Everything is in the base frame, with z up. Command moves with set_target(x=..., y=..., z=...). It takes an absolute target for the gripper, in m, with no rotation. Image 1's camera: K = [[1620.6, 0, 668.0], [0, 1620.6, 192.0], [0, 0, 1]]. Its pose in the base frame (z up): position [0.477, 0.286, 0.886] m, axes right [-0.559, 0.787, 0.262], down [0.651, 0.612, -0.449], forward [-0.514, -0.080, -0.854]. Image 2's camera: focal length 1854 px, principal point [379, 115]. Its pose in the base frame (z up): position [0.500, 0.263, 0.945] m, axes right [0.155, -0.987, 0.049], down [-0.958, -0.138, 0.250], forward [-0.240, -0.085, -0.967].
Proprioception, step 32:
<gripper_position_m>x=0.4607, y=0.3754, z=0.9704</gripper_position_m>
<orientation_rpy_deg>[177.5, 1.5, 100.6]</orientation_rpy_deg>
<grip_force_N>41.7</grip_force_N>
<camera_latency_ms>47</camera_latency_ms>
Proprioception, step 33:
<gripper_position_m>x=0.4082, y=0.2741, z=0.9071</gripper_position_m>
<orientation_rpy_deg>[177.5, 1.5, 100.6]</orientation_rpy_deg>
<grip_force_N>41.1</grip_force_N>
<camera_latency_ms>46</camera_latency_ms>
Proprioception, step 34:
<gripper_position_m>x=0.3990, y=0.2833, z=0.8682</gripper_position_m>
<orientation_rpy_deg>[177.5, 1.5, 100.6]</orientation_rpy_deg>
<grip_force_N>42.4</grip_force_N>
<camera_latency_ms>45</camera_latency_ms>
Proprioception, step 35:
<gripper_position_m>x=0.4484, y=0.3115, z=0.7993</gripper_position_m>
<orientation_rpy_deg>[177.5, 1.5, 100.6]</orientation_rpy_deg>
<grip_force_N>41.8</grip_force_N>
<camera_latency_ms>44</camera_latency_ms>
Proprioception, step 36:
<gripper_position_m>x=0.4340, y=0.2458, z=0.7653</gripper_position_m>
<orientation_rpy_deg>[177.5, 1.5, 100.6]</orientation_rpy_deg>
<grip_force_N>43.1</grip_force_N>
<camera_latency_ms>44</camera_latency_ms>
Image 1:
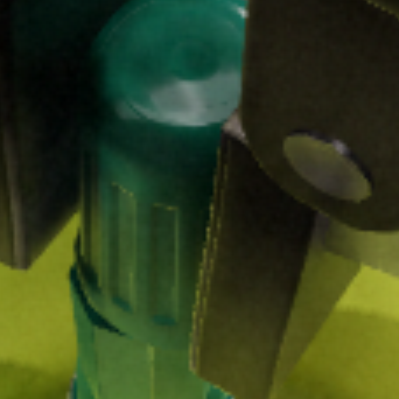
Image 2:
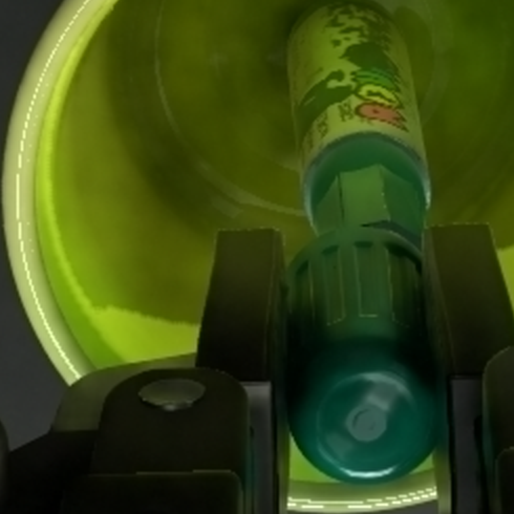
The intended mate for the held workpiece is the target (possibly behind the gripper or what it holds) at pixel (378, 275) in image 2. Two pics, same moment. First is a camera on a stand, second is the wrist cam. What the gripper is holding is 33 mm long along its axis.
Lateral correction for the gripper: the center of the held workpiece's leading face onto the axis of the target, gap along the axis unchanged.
set_target(x=0.4362, y=0.2438, z=0.7653)
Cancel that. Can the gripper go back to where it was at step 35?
set_target(x=0.4484, y=0.3115, z=0.7993)
